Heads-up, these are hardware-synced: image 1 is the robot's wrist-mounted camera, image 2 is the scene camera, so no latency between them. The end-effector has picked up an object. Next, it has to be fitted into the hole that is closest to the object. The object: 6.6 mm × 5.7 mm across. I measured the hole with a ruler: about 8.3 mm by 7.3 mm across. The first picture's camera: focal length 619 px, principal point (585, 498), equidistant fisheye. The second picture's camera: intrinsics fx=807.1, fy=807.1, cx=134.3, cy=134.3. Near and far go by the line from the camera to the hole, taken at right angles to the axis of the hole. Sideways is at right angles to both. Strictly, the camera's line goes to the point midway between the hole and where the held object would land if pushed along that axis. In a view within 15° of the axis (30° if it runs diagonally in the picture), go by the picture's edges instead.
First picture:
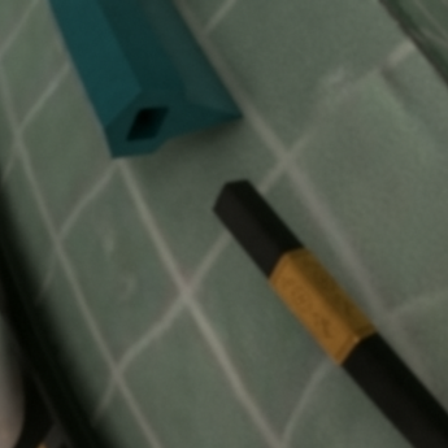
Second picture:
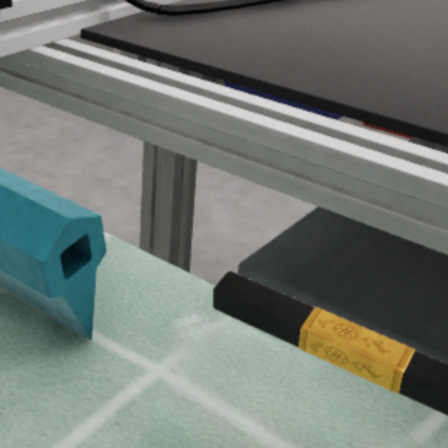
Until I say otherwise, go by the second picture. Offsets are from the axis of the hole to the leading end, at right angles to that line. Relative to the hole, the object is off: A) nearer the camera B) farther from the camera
B
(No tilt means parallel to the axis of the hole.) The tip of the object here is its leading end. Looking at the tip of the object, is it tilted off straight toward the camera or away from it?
Toward
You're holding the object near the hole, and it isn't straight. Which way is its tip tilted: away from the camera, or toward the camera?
toward
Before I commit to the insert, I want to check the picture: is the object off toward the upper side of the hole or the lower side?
It's off toward the upper side in the picture.
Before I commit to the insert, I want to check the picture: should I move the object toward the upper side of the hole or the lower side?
Move it toward the lower side in the picture.
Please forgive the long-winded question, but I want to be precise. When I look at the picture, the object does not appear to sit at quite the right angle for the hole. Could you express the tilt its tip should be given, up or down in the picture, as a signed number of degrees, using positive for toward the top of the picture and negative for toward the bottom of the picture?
+2°
